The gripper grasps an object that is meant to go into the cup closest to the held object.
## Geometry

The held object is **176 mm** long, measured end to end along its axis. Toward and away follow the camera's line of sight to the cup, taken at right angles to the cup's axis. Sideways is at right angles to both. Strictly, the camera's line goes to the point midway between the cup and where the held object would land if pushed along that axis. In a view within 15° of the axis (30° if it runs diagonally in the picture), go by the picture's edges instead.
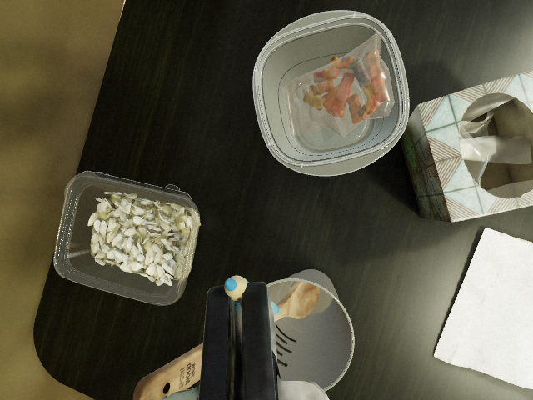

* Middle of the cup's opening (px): [294, 338]
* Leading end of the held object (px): [274, 310]
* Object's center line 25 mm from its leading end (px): [271, 308]
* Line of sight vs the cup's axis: 21 degrees
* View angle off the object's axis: 4 degrees
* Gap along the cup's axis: 53.7 mm
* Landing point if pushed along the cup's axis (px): [285, 292]
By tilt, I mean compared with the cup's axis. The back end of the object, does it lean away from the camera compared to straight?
No
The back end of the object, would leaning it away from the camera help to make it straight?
Yes
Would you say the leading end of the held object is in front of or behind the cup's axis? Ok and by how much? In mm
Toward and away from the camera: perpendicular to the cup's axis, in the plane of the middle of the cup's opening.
In front, 30.7 mm
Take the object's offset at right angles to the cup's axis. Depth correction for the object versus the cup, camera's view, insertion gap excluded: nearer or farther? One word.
farther
